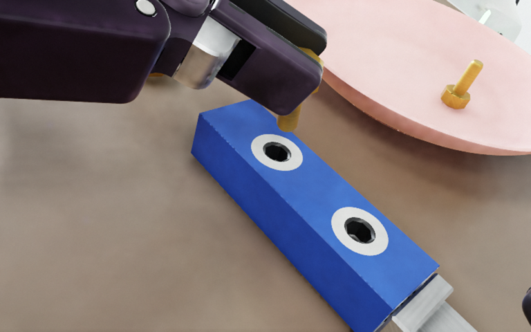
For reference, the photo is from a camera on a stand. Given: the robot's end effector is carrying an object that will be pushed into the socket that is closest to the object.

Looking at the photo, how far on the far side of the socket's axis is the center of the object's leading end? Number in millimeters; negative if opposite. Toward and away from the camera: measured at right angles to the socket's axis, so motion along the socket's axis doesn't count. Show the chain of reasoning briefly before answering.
Bottom at [286, 126], socket at [277, 151]
Gap along the axis ≈ 12.4 mm
Pushed straight in, it lands at [277, 151]
Its miss has a component of 0.5 px away from the camera
Scale that way ≈ 1.58 px/mm
Offset = 0.5 / 1.58 = 0.3 mm
=> 0.3
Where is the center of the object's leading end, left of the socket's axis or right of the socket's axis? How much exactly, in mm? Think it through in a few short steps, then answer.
Bottom at [286, 126], socket at [277, 151]
Gap along the axis ≈ 12.4 mm
Pushed straight in, it lands at [277, 151]
Its miss has a component of 0.5 px left
Scale that way ≈ 2.56 px/mm
Offset = 0.5 / 2.56 = 0.2 mm
=> left, 0.2 mm
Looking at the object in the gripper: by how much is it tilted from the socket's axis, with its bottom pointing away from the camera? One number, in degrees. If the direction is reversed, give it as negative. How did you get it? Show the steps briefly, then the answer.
Bottom at [286, 126]
10 mm back along its center line: [290, 107]
If it were straight, that would be at [294, 105]
The difference has a component of 2.8 px toward the camera
At about 1.5 px/mm, that's 2.8 / 1.5 = 1.9 mm
Its tail end leans asin(1.9 / 10) = 11° that way, so its bottom points away from the camera
=> 11
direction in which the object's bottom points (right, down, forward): [-0.10, 0.63, 0.77]
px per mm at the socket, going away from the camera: 1.6
